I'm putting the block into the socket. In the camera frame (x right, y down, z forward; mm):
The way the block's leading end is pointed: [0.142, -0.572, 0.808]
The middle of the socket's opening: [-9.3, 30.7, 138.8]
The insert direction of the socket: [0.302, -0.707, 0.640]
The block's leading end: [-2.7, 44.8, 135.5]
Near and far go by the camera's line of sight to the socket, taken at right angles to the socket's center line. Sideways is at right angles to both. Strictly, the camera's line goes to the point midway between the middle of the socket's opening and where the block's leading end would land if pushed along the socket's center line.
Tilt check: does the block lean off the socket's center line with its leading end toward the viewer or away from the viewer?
away

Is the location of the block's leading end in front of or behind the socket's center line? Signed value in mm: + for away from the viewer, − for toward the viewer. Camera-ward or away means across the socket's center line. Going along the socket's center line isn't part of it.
5.0

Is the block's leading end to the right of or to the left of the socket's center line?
right

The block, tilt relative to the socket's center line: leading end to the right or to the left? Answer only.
left
